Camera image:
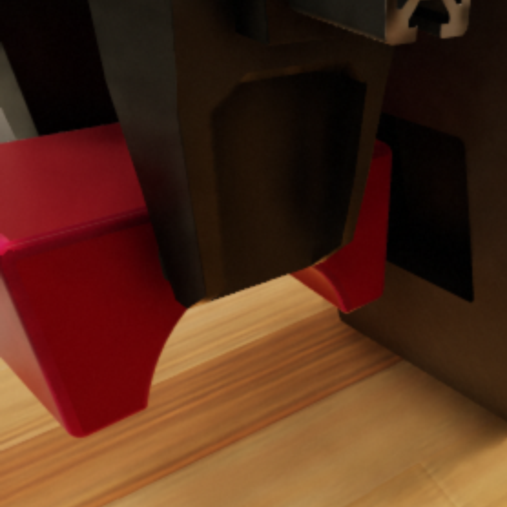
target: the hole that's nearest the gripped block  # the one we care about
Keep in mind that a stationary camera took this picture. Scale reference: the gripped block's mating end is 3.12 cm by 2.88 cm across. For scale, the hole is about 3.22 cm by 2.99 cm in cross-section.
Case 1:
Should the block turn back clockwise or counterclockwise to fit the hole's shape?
counterclockwise
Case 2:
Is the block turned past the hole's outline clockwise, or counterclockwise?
clockwise
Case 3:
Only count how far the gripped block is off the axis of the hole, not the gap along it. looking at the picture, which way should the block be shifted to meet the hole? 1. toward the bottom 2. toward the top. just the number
1
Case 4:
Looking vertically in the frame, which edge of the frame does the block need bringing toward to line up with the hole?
The bottom edge
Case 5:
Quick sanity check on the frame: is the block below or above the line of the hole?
Above
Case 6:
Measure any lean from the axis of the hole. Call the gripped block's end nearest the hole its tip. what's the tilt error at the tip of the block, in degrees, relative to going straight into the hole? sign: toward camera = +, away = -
-7°
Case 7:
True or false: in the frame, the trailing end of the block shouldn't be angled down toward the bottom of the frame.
False
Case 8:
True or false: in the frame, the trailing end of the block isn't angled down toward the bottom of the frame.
True
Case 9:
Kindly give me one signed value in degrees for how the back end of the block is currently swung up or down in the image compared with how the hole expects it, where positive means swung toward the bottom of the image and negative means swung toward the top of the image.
-7°
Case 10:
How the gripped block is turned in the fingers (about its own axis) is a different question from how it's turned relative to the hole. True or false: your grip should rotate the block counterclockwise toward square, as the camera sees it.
True
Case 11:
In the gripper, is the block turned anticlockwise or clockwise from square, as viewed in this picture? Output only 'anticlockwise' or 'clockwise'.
clockwise
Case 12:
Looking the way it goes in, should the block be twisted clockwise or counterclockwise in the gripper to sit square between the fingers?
It should be twisted counterclockwise in the gripper.
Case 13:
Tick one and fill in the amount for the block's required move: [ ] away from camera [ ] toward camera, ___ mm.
Toward camera, 13 mm
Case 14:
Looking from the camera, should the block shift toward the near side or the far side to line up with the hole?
Near side
